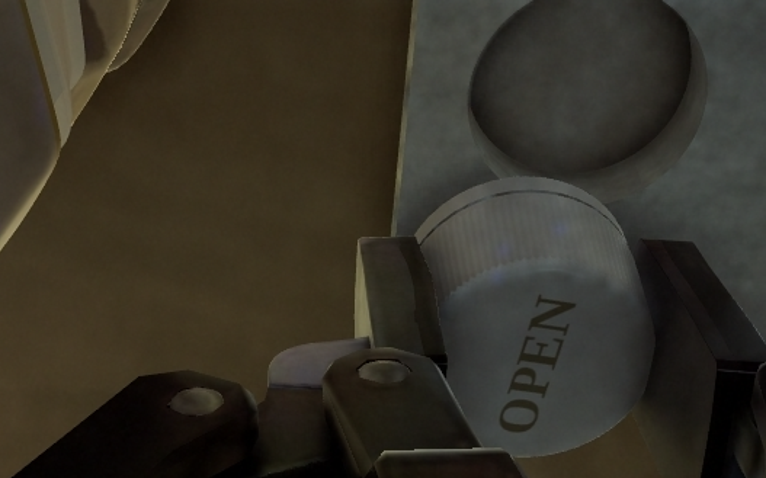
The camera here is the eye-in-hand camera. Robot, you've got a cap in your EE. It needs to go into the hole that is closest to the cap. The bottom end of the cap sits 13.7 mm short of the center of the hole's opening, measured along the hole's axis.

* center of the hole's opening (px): (585, 99)
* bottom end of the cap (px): (513, 279)
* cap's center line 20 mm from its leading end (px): (535, 360)
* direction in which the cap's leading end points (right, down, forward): [0.04, -0.55, 0.84]
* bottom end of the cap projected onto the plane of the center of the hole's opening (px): (508, 237)

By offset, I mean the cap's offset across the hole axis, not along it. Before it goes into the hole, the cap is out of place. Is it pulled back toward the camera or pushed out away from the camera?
Pushed out

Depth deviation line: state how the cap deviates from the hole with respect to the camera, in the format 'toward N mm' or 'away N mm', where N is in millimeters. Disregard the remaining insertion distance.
away 18 mm

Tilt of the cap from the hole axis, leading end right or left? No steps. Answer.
left

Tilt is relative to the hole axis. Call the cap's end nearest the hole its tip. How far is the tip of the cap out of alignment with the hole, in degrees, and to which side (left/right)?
4 degrees, left

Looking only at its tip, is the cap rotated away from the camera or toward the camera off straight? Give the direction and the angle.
Toward the camera, 5°

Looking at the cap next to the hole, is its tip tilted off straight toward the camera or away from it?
Its tip is tilted off toward the camera.
